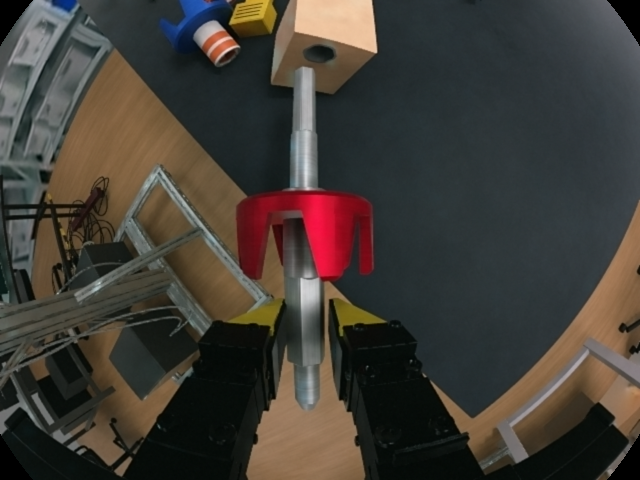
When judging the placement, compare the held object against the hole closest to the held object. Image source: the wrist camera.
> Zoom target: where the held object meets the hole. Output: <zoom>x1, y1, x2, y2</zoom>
<zoom>260, 20, 380, 140</zoom>
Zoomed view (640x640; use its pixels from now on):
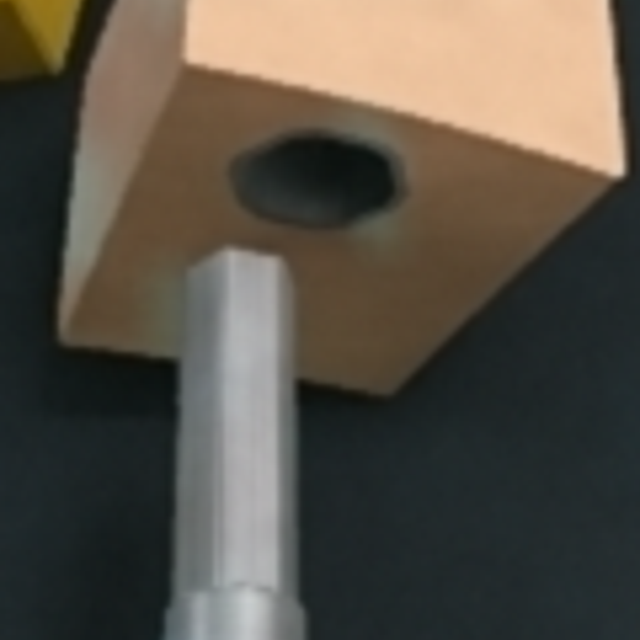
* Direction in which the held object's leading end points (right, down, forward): [-0.01, -1.00, 0.02]
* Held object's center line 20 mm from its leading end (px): (236, 442)

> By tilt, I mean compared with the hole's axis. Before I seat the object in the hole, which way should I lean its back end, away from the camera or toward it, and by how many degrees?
Away from the camera, by 6 degrees.

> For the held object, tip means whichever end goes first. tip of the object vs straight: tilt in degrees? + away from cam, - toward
+6°

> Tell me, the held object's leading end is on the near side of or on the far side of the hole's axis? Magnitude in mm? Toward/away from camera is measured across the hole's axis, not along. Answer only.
0.5 mm to the far side
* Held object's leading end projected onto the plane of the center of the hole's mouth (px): (244, 182)
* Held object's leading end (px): (239, 276)
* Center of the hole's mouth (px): (318, 182)
